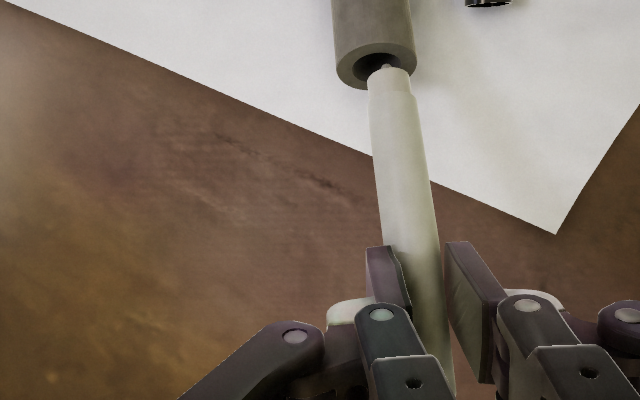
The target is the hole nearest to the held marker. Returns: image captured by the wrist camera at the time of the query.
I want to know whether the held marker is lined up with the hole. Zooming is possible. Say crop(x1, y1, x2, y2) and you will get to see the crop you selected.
crop(230, 0, 470, 240)
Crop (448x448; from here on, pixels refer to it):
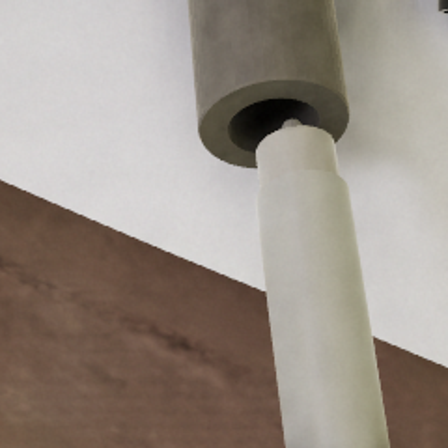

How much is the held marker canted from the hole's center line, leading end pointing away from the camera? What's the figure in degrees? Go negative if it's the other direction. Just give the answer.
2.3

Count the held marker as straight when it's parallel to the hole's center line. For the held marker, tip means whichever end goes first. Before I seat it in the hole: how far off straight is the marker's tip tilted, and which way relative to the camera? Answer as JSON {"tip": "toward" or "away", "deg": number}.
{"tip": "away", "deg": 2.3}

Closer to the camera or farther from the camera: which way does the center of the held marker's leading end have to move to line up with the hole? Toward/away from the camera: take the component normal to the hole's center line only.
Farther

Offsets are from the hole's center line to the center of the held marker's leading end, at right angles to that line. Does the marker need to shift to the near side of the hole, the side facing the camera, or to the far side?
far

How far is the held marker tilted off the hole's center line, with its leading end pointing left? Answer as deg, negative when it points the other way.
0.7

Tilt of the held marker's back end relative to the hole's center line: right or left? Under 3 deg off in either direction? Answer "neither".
neither
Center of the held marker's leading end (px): (291, 121)
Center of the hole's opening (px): (273, 126)
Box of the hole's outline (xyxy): [227, 98, 320, 153]
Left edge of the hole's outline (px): (227, 133)
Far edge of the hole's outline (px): (277, 153)
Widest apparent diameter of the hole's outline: 94 px
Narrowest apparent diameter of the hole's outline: 54 px
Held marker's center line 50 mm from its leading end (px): (326, 376)
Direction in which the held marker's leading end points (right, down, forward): [-0.06, -0.90, 0.43]
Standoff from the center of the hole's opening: 2 mm
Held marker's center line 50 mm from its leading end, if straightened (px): (322, 382)
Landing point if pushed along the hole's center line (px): (290, 113)
